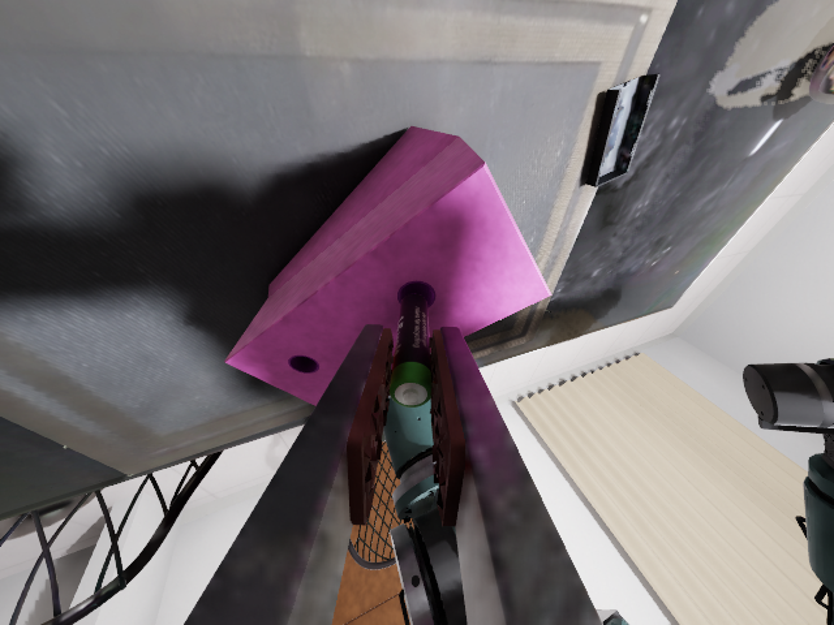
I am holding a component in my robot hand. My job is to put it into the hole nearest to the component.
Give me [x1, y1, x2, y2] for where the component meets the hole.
[330, 250, 480, 400]
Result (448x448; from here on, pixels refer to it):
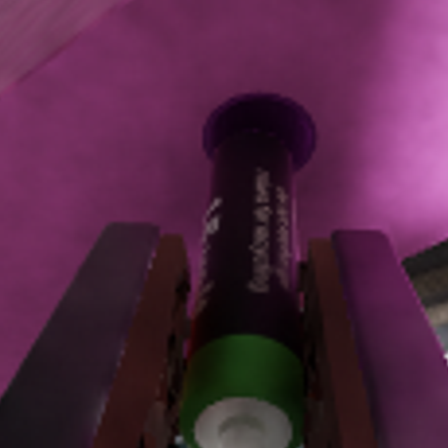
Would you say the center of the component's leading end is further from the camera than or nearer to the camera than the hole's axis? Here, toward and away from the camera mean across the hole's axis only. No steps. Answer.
Further
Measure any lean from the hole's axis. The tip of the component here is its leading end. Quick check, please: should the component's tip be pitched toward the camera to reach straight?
Yes
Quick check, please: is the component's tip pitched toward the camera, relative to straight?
No
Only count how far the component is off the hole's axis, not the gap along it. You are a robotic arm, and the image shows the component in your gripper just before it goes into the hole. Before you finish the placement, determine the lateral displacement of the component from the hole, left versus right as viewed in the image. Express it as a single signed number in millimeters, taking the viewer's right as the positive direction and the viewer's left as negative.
-1 mm
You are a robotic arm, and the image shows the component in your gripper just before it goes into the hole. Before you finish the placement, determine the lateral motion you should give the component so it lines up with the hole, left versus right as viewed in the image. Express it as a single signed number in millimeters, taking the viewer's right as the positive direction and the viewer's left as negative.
+1 mm
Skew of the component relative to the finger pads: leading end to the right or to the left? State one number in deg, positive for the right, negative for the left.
0
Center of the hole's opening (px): (259, 139)
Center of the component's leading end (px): (252, 163)
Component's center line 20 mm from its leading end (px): (249, 256)
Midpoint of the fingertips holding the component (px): (243, 312)
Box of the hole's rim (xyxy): [209, 98, 309, 177]
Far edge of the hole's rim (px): (260, 177)
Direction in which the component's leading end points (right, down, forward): [0.01, -0.51, 0.86]
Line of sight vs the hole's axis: 38 deg
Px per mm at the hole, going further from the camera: 6.1
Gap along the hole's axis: 3 mm
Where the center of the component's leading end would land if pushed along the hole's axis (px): (252, 149)
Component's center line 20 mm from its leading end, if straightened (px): (253, 282)
